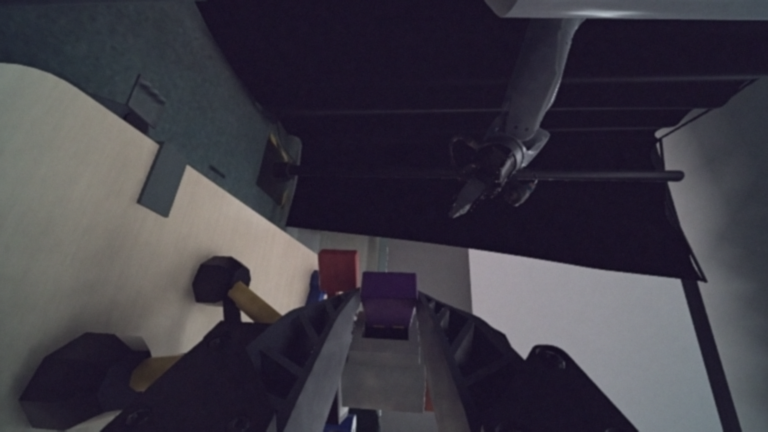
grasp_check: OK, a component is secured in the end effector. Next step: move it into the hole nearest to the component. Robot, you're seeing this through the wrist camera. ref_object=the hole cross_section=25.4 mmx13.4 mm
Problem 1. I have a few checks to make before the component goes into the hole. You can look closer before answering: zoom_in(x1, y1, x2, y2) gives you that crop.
zoom_in(310, 200, 470, 360)
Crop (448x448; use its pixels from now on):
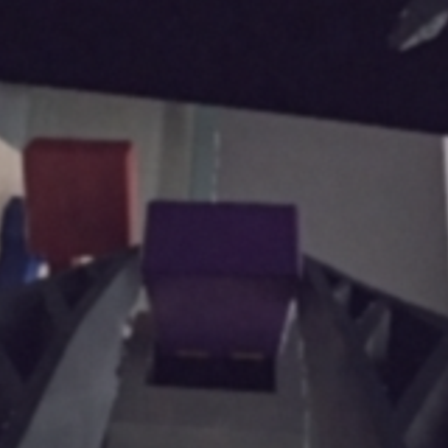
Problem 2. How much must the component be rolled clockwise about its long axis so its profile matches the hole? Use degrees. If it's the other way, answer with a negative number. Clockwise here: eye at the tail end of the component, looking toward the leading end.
2
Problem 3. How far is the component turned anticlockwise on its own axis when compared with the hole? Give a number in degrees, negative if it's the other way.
2
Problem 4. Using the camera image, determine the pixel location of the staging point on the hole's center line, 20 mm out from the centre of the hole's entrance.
(213, 277)
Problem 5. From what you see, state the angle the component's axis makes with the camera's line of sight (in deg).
15
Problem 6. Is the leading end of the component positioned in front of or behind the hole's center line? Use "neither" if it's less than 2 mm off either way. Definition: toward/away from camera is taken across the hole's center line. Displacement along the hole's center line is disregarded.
behind
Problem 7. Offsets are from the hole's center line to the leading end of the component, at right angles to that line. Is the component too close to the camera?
No.
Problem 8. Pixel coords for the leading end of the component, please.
(221, 327)
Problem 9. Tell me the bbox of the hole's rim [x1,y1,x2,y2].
[143, 339, 277, 394]
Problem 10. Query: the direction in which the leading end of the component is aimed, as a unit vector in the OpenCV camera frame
[0.02, 0.59, 0.80]
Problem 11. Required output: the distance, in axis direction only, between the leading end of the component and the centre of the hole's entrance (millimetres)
4.7
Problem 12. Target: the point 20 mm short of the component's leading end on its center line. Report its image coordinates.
(221, 296)
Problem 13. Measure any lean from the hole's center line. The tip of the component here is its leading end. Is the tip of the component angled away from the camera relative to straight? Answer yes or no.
yes
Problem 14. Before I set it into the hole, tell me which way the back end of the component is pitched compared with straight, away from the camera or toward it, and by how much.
Toward the camera by 37°
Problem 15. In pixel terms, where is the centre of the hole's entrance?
(212, 365)
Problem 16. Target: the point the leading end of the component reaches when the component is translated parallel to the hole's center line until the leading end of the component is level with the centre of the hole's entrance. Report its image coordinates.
(221, 346)
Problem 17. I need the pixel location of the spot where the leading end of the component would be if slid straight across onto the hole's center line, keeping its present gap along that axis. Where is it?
(212, 345)
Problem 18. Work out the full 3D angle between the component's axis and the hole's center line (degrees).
37
